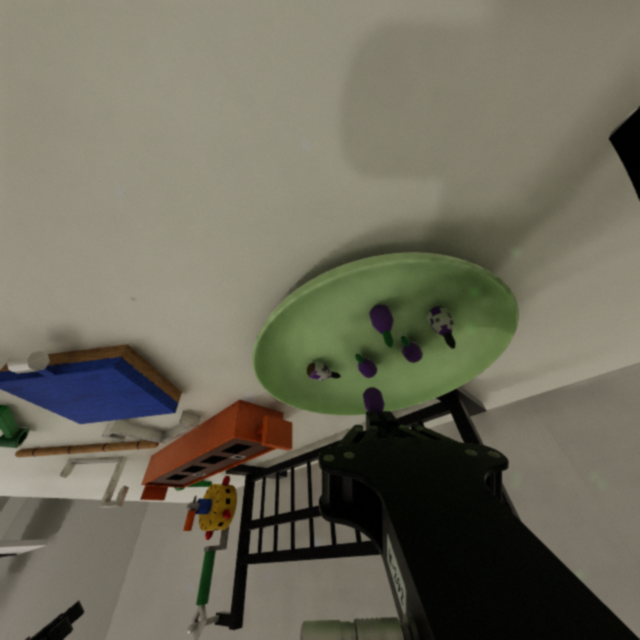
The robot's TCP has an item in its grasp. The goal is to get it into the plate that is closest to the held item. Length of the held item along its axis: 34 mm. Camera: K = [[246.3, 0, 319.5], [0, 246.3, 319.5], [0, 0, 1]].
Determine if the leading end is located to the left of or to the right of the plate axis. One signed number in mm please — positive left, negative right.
+11.6
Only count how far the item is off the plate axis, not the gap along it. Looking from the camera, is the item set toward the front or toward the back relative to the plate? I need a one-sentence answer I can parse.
It is set toward the back.
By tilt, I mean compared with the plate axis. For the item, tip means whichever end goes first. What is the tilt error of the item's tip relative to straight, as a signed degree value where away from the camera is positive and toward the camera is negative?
+7°
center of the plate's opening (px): (379, 366)
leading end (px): (371, 390)
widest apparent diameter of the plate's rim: 265 px
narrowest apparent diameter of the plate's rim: 142 px
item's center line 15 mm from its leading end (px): (375, 407)
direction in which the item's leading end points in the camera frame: [-0.05, -0.65, 0.76]
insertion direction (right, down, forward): [-0.08, -0.73, 0.68]
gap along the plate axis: 10.4 mm
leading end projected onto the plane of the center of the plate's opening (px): (368, 379)
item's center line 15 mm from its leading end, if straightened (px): (375, 408)
